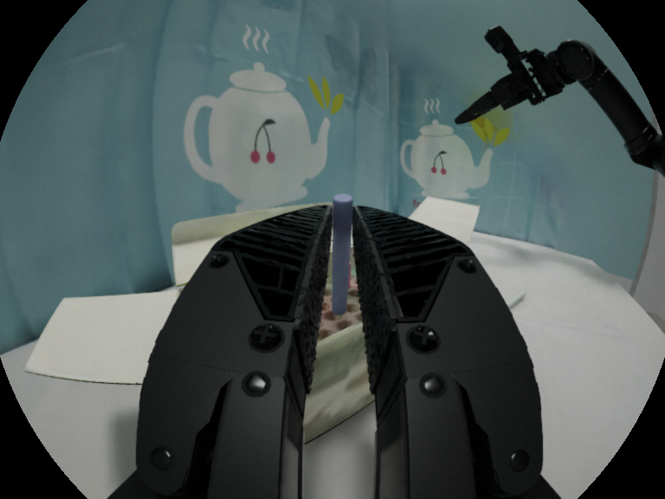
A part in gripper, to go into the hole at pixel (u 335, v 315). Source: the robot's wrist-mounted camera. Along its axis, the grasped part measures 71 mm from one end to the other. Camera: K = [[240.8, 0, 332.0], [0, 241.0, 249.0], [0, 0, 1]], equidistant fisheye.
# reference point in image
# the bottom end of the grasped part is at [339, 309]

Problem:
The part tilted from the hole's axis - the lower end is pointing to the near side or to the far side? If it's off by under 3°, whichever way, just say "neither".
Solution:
Far side

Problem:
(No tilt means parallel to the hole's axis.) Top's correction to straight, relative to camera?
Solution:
20° away from the camera.

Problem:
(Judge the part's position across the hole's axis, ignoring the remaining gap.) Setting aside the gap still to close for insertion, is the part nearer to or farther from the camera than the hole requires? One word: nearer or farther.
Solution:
farther

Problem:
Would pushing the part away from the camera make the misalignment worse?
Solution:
Yes

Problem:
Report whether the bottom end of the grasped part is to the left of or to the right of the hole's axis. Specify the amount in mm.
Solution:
2.2 mm right
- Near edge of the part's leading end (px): [339, 315]
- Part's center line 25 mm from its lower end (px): [340, 279]
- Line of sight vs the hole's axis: 55°
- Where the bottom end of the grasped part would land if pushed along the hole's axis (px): [339, 312]
